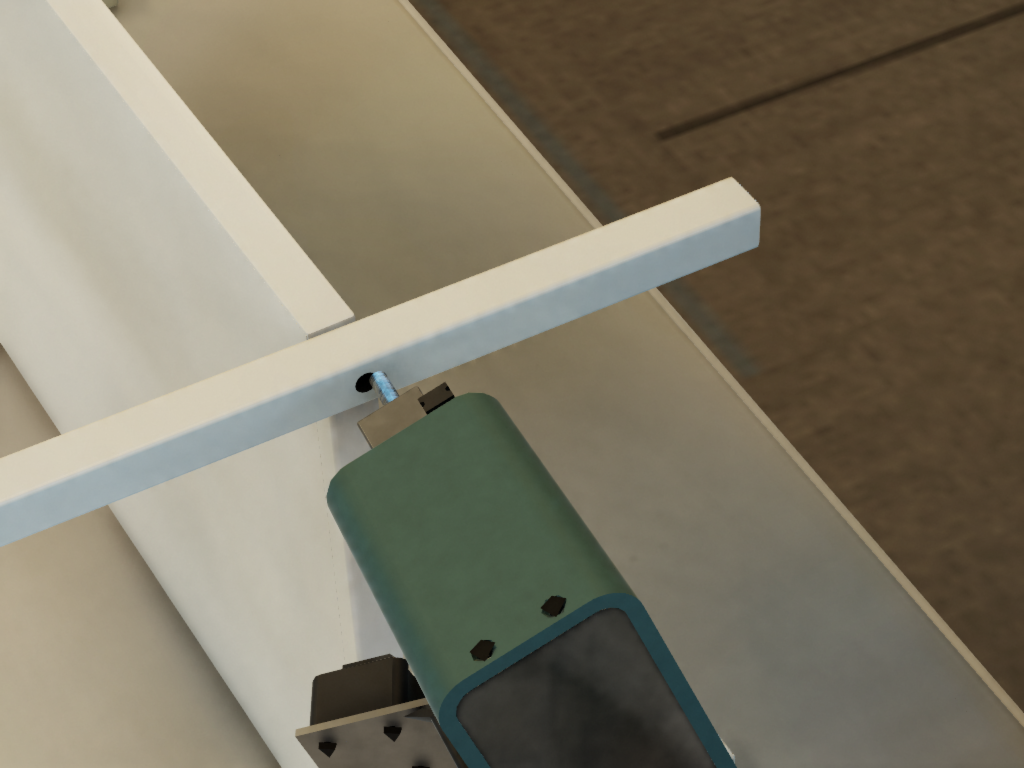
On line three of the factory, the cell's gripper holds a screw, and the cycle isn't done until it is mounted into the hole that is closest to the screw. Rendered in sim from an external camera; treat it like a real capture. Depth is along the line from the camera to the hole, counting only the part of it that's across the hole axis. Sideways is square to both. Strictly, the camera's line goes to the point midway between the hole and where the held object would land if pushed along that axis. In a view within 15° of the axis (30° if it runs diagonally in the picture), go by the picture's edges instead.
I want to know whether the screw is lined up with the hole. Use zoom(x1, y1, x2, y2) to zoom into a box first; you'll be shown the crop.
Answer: zoom(310, 320, 410, 420)
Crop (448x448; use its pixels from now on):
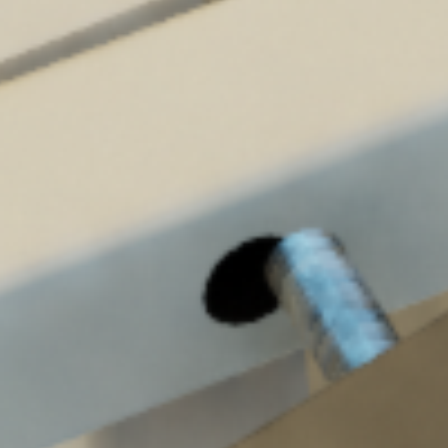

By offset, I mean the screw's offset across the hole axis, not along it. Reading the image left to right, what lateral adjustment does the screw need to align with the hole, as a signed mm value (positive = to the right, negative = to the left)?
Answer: -3 mm

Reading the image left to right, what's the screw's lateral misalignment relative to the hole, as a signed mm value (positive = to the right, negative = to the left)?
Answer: +3 mm

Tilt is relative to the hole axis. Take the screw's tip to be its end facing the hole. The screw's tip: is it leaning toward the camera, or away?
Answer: away
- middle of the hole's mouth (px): x=253, y=280
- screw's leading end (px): x=301, y=257
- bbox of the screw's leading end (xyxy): [261, 223, 340, 292]
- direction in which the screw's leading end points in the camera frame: [-0.38, -0.56, 0.74]
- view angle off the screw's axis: 41°
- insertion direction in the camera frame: [-0.50, -0.59, 0.64]
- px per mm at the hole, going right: 17.5

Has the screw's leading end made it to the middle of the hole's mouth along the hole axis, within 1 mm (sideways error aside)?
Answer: yes
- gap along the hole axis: 1 mm
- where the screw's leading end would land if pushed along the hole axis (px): x=296, y=251
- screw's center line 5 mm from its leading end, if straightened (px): x=342, y=309
